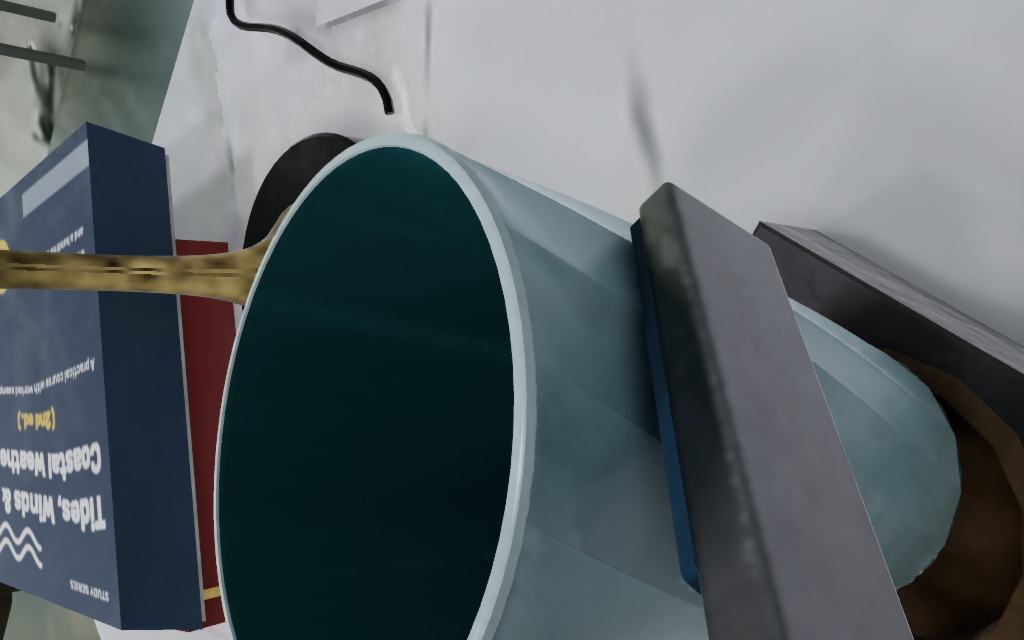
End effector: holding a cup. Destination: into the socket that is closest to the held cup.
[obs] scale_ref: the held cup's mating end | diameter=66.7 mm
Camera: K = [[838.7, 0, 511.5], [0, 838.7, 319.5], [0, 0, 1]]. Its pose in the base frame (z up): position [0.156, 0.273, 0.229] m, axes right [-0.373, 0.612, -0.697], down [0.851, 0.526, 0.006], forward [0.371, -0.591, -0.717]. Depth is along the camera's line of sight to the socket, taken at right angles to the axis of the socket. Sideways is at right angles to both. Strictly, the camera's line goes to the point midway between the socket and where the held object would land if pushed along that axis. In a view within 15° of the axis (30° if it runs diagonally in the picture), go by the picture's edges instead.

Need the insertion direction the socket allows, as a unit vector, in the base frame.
[0.00, 0.00, -1.00]
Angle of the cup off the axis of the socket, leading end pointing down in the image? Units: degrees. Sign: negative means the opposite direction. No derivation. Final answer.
11
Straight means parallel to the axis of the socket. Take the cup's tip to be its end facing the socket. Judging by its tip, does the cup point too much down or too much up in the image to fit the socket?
down
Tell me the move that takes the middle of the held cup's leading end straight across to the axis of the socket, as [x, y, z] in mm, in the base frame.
[8.5, 8.7, 0.0]
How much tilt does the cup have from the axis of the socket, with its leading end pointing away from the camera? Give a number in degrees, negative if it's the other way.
-2
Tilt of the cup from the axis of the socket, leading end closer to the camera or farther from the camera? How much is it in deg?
closer, 2°
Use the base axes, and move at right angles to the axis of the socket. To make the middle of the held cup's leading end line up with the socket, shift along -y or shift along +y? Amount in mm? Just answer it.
+y, 8.7 mm
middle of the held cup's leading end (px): (829, 468)
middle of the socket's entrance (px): (855, 516)
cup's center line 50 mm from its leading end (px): (689, 458)
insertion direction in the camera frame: [0.70, -0.01, 0.72]
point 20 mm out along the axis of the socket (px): (817, 532)
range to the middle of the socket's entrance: 21.7 cm
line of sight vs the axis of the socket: 25°
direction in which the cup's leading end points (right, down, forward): [0.77, 0.15, 0.62]
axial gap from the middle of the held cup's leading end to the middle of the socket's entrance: 7.3 mm
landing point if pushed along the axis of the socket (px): (842, 464)
